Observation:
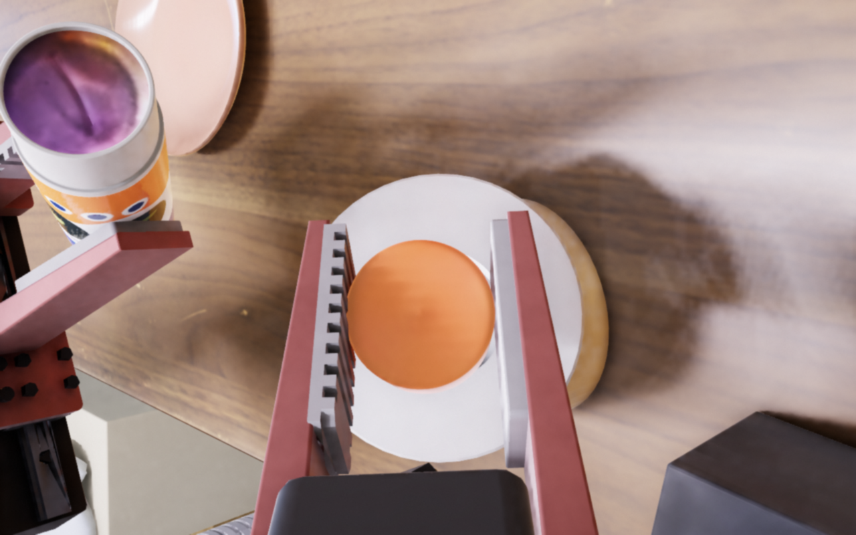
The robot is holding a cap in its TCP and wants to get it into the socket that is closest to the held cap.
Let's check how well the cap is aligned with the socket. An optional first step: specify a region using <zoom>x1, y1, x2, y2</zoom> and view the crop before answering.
<zoom>290, 250, 550, 510</zoom>
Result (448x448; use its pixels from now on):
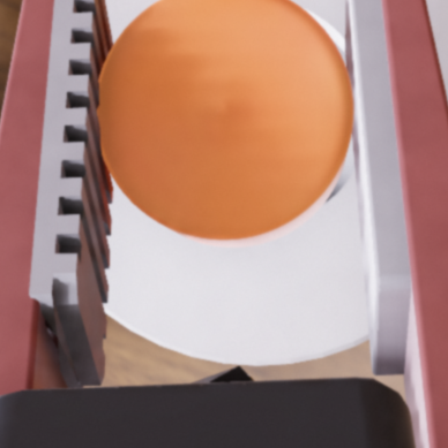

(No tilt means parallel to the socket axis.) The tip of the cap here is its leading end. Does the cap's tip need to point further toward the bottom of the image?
No

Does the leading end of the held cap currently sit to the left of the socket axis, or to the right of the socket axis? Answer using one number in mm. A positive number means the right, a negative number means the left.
-1.2

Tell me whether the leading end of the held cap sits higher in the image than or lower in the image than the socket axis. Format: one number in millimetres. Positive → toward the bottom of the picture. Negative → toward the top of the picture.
4.5

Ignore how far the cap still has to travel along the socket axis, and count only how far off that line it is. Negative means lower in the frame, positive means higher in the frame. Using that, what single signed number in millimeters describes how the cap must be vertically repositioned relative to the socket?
+4.5 mm

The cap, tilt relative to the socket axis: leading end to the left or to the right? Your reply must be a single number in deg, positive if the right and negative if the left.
-2

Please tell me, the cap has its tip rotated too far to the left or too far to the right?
Too far to the left.
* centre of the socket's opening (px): [256, 111]
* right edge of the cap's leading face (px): [348, 131]
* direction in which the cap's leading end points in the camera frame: [0.04, 0.17, 0.98]
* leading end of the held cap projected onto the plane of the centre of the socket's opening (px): [247, 143]
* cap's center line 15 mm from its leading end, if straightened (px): [223, 123]
